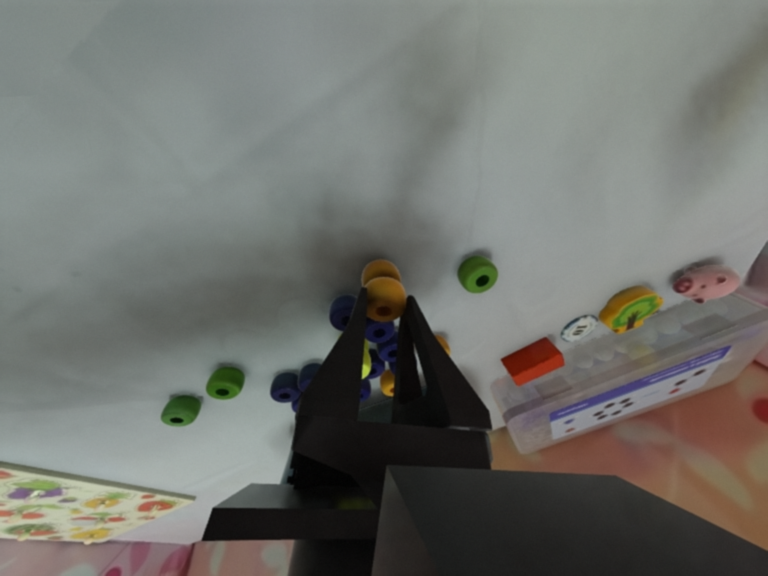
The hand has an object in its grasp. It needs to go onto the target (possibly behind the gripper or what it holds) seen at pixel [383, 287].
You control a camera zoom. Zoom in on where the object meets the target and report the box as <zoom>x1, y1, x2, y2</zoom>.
<zoom>330, 240, 430, 340</zoom>
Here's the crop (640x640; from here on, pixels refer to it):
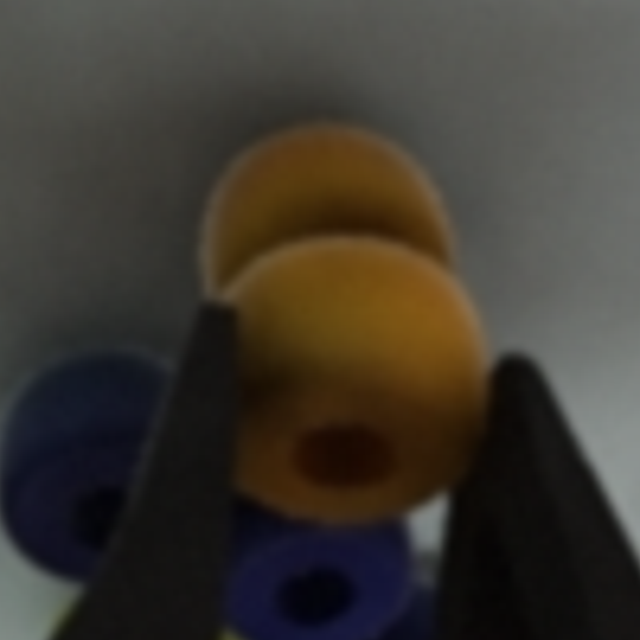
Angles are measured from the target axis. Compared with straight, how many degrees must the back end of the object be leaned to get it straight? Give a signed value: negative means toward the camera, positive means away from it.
-11°
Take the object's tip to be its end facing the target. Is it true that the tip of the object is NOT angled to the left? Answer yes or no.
yes
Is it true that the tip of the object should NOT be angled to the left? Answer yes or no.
no
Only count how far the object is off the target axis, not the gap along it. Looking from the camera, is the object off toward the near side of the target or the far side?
Near side
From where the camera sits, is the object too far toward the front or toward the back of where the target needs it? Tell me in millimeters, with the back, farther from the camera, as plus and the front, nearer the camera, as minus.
-4 mm
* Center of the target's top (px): [339, 301]
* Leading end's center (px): [345, 313]
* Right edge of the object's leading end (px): [468, 300]
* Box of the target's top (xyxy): [226, 205, 450, 390]
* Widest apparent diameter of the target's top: 226 px
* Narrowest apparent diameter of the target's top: 181 px
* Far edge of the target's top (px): [362, 386]
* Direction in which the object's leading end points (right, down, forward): [0.01, -0.75, 0.66]
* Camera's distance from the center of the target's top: 16.8 cm
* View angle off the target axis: 37 degrees
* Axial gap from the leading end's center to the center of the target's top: 8 mm
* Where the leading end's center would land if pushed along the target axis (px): [333, 269]
